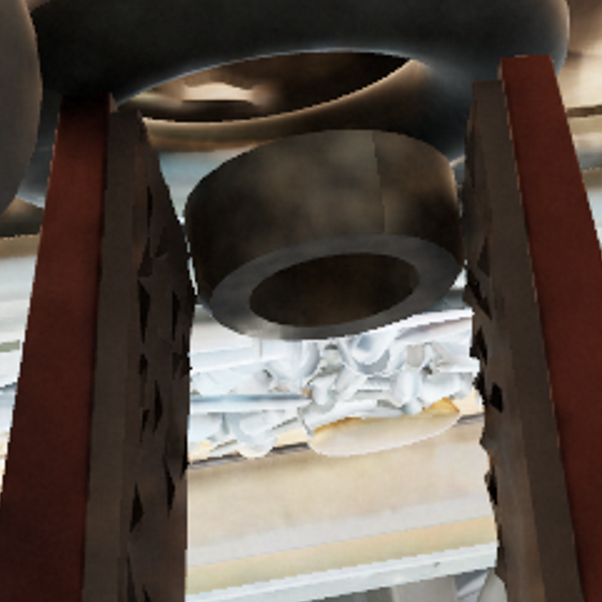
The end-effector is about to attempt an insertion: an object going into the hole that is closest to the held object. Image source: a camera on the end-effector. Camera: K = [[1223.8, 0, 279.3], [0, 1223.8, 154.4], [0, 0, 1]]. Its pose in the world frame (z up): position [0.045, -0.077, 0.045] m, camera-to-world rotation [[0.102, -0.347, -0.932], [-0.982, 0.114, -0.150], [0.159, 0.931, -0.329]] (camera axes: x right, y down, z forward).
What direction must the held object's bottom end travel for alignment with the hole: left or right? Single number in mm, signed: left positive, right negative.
3

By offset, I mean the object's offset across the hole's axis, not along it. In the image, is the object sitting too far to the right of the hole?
Yes

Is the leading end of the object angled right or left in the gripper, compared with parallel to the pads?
left

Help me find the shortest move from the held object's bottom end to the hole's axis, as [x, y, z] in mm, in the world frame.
[1.7, 3.4, 0.0]

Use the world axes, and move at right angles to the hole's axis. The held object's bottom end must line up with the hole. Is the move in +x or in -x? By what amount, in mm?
2 mm +x

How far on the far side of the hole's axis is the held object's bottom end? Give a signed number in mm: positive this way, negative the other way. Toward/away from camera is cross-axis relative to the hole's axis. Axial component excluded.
2

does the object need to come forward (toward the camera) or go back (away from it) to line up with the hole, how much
forward, 2 mm

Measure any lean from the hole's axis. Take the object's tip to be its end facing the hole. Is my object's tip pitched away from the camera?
Yes.

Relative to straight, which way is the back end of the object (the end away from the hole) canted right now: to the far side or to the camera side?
Camera side

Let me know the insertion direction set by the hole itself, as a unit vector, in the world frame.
[0.00, 0.00, -1.00]

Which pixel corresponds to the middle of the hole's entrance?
[272, 142]

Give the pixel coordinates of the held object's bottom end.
[319, 202]

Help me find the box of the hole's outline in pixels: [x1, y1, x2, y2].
[73, 57, 467, 208]

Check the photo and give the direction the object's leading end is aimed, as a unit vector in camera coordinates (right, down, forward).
[-0.13, -0.86, 0.50]

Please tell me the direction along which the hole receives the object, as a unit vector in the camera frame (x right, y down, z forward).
[-0.16, -0.93, 0.33]

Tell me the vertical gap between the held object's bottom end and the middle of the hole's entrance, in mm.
5

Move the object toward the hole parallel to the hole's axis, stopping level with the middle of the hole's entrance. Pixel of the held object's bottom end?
[308, 145]

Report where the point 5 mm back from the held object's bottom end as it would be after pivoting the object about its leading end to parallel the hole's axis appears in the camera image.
[329, 259]
